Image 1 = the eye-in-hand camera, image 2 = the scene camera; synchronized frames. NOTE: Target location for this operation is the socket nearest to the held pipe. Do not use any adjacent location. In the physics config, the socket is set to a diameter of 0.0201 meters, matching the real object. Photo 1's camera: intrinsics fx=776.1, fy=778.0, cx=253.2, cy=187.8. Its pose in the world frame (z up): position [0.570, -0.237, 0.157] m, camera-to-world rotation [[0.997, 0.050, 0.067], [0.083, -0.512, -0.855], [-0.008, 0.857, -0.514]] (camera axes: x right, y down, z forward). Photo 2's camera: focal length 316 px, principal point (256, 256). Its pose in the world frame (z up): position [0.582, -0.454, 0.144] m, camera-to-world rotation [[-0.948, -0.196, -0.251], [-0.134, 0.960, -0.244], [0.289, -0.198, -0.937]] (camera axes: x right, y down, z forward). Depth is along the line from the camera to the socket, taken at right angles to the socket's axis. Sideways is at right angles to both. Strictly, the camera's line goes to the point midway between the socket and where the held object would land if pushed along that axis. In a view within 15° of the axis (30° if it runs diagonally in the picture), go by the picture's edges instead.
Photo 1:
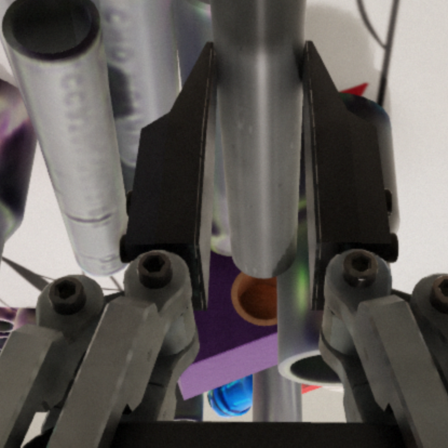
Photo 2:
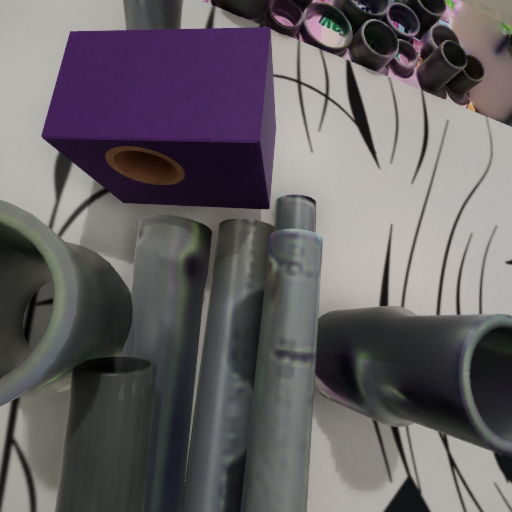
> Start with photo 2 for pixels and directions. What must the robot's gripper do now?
Swing the held pipe's rear end 3.8° to the left and 5.5° toward the viewer, pivoting on its leading end. Shift the held pipe 1.7 mm to the left and 12.2 mm away from the viewer. Then slide it straight in.
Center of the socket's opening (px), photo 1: (264, 294)
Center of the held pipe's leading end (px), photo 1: (263, 250)
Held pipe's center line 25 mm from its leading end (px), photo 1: (262, 201)
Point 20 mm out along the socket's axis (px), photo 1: (267, 271)
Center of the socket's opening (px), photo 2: (146, 167)
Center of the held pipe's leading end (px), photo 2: (117, 364)
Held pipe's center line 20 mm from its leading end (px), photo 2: (107, 449)
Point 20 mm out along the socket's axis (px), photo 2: (135, 225)
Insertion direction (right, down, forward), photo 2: [0.09, -0.97, 0.23]
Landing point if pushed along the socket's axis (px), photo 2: (155, 151)
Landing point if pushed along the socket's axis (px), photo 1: (256, 324)
